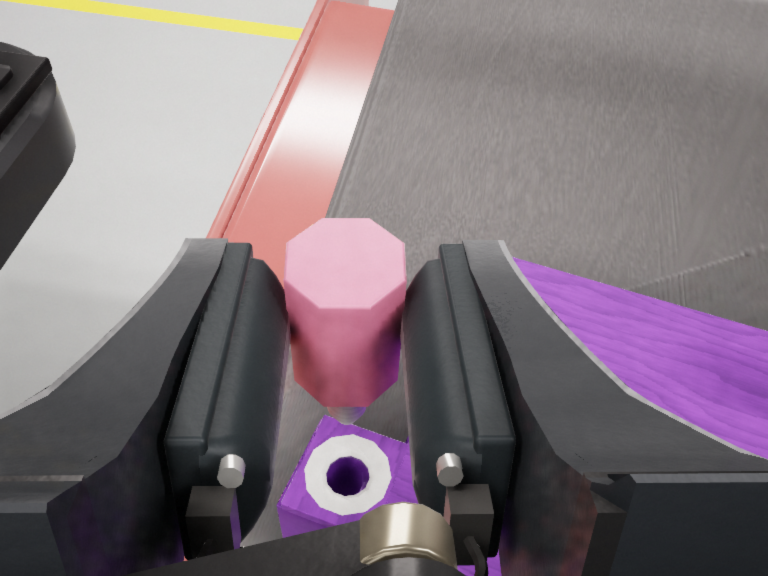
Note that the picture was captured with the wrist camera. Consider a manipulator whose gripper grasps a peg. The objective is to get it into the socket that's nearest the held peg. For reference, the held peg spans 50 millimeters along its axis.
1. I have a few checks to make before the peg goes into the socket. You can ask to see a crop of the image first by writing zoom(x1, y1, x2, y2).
zoom(230, 320, 480, 570)
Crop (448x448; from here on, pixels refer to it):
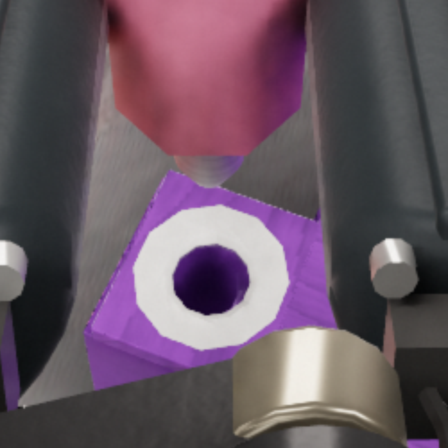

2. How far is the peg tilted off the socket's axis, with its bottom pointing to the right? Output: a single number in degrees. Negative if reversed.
0

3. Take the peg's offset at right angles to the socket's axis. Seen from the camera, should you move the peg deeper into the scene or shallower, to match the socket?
Shallower

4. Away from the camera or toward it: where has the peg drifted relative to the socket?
Away from it

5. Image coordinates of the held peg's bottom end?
(209, 172)

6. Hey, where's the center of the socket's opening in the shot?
(211, 274)

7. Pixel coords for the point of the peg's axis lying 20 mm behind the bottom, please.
(208, 78)

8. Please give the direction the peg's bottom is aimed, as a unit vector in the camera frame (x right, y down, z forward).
[-0.03, 0.63, 0.78]

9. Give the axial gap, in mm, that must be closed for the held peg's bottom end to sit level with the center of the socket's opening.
18 mm

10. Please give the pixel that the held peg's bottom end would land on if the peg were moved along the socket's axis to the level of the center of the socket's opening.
(210, 246)

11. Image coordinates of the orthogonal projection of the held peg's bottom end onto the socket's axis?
(209, 203)

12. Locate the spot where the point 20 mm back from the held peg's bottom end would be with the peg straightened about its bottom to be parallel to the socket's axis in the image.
(207, 77)
